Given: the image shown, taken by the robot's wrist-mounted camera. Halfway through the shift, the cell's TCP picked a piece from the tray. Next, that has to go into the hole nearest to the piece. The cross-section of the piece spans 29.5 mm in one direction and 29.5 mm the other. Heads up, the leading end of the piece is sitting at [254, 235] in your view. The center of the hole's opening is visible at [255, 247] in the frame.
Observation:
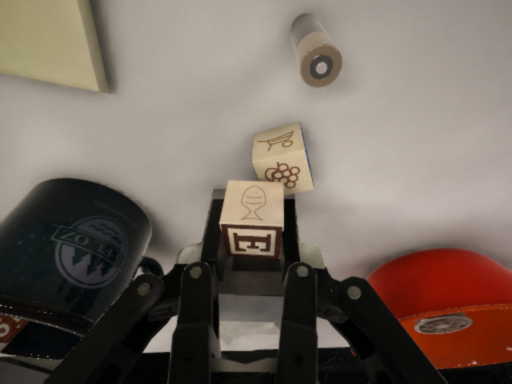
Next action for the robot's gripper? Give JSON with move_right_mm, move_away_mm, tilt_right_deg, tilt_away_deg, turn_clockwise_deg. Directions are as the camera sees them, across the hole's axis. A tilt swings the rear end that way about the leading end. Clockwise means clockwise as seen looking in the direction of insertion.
{"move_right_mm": 0.4, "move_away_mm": -0.5, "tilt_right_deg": -1, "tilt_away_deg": 1, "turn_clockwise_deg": -2}

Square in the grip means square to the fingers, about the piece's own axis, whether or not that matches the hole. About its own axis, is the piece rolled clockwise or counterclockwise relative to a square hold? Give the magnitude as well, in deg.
2° clockwise

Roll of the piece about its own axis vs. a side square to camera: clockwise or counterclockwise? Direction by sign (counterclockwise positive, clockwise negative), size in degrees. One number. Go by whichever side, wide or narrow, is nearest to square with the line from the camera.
-5

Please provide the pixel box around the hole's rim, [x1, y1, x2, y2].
[227, 226, 283, 271]

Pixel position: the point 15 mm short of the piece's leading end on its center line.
[254, 219]

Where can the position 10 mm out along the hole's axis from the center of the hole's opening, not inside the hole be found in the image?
[255, 237]

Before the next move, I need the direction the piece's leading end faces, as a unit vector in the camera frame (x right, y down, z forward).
[0.01, 0.70, 0.71]

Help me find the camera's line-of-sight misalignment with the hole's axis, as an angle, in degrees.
33

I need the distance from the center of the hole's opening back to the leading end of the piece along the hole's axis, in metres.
0.0114

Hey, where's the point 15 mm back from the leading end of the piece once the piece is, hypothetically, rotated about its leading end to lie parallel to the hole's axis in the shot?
[253, 218]

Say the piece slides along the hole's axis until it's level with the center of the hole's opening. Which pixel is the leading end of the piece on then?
[255, 246]
